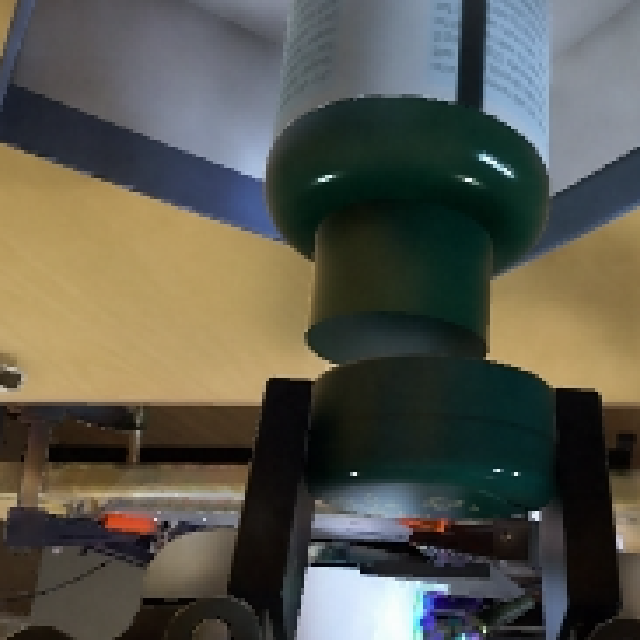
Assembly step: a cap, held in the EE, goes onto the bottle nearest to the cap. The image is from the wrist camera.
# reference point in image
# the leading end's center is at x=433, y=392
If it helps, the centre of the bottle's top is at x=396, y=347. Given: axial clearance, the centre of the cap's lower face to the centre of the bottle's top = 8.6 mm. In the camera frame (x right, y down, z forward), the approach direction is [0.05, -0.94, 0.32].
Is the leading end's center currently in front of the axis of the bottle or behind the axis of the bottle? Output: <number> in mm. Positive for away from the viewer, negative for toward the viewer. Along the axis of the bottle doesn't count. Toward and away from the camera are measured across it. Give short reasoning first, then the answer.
Leading end at x=433, y=392, bottle at x=396, y=347
Gap along the axis ≈ 8.6 mm
Pushed straight on, it lands at x=436, y=343
Its miss has a component of 6.6 px toward the viewer
Scale that way ≈ 2.1 px/mm
Offset = 6.6 / 2.1 = 3.1 mm
Answer: -3.1
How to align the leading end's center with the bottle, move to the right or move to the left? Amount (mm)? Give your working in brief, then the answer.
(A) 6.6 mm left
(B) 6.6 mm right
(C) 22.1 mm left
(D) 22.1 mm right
Leading end at x=433, y=392, bottle at x=396, y=347
Gap along the axis ≈ 8.6 mm
Pushed straight on, it lands at x=436, y=343
Its miss has a component of 39.7 px to the right
Scale that way ≈ 5.97 px/mm
Offset = 39.7 / 5.97 = 6.6 mm
Answer: A
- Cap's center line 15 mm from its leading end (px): x=430, y=484
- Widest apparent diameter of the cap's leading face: 245 px
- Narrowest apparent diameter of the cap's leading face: 70 px
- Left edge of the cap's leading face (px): x=312, y=387
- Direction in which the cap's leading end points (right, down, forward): [0.03, -0.95, 0.31]
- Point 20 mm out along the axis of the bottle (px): x=388, y=463
